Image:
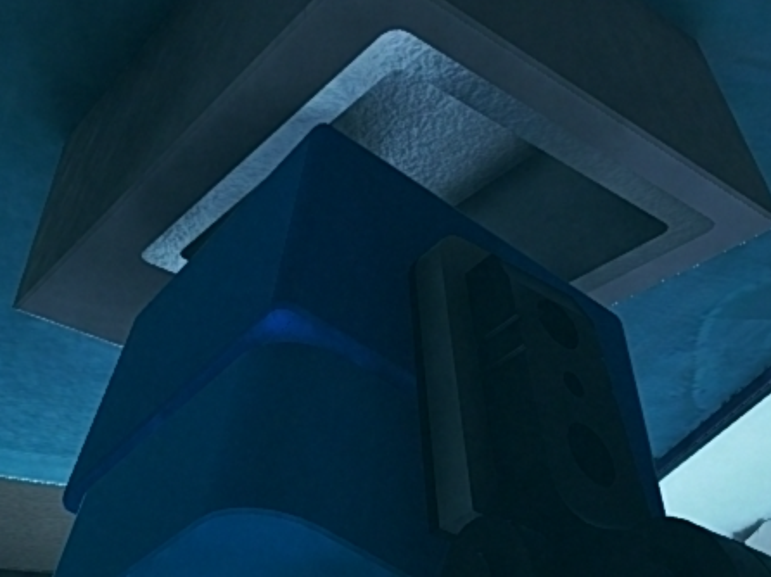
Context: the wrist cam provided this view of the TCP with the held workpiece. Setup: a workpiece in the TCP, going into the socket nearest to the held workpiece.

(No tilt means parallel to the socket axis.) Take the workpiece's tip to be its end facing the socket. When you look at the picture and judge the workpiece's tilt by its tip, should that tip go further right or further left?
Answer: The tip should go further left.

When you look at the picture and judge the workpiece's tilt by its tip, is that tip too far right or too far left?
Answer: The tip is too far right.

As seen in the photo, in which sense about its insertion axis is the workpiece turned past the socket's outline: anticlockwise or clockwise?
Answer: anticlockwise

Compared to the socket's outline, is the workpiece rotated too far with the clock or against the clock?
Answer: against

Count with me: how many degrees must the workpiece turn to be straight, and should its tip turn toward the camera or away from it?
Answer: 12.2 degrees, toward the camera.

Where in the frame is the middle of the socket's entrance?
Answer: x=413, y=242

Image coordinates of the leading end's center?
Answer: x=361, y=315

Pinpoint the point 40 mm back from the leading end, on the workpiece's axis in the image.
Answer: x=336, y=538

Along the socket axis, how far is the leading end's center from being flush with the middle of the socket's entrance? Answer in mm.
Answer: 15.6 mm

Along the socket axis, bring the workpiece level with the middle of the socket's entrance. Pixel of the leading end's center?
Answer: x=359, y=242

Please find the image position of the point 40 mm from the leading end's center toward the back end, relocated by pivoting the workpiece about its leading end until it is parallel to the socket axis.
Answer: x=368, y=565

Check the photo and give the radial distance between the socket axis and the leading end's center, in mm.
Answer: 10.4 mm
